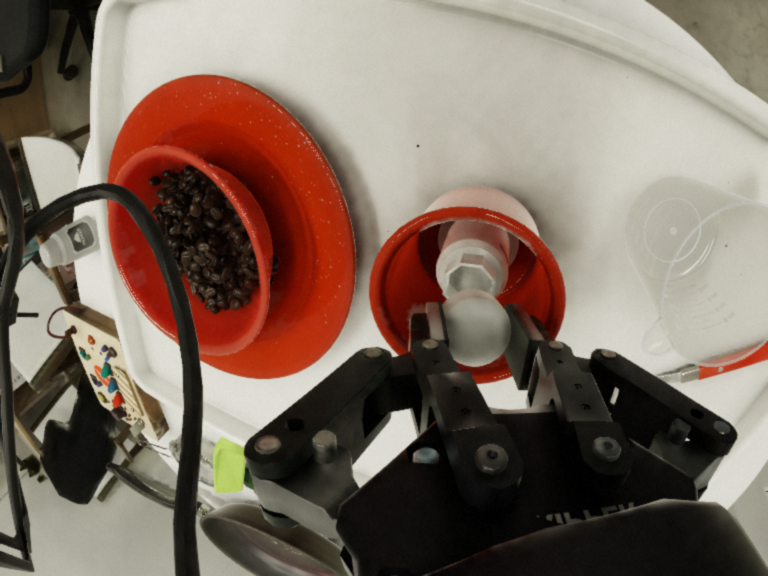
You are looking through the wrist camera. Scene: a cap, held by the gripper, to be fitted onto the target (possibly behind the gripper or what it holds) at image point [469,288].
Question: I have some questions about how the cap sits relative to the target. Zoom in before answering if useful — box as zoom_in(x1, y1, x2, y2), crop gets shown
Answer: zoom_in(410, 210, 560, 360)
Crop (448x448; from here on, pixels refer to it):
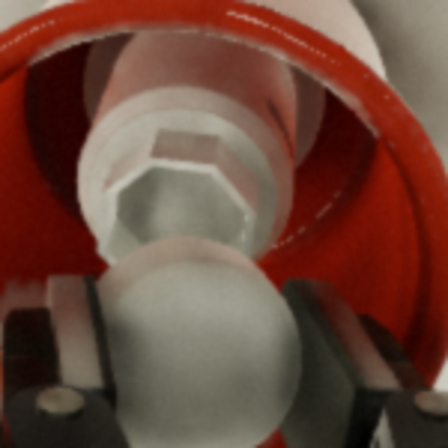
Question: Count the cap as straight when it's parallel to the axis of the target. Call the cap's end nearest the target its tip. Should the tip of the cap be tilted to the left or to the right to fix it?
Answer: The tip should be tilted to the right.
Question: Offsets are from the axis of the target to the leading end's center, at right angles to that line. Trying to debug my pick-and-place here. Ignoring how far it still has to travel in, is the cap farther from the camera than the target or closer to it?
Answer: Farther
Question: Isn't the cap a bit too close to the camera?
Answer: No
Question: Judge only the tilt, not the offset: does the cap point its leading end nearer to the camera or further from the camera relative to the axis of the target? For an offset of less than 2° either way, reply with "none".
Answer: Further
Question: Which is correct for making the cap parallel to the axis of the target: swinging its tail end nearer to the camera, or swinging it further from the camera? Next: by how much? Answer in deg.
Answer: 22.1° further
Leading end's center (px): (182, 344)
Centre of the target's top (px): (176, 233)
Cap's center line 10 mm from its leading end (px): (194, 359)
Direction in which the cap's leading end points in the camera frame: [0.05, -0.11, 0.99]
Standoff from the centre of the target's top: 17.5 mm
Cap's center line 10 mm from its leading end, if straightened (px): (175, 381)
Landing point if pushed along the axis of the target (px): (192, 287)
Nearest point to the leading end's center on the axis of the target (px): (165, 287)
